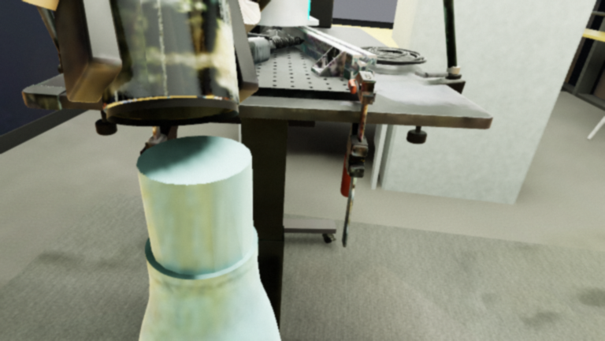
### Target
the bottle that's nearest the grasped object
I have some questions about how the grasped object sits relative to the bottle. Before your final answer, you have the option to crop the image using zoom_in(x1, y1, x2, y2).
zoom_in(80, 0, 340, 260)
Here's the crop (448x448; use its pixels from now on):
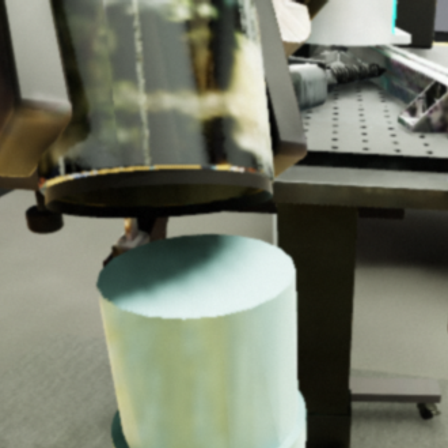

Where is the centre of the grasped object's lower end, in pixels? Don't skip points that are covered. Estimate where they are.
(165, 204)

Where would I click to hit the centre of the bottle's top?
(199, 269)

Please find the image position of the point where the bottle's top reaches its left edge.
(95, 276)

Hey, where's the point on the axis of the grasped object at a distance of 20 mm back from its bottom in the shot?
(151, 87)

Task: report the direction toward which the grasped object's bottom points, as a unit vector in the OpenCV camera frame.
[0.11, 0.99, 0.02]

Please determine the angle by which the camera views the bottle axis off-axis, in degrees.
64

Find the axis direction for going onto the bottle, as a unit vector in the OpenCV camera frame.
[-0.07, 0.88, 0.47]

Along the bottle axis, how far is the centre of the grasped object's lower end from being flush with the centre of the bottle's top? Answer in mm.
8.8 mm

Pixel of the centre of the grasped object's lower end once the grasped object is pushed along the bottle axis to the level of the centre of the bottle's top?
(170, 252)

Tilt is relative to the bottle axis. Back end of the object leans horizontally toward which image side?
Left

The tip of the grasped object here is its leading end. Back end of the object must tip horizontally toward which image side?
Right

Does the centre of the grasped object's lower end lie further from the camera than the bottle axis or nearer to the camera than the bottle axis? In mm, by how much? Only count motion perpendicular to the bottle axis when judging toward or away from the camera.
7.8 mm further

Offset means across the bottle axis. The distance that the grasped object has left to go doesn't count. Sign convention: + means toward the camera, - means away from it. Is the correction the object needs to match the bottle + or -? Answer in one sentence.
The correction is +.

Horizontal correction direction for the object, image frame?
right

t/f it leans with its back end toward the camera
false

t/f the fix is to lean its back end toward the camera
true
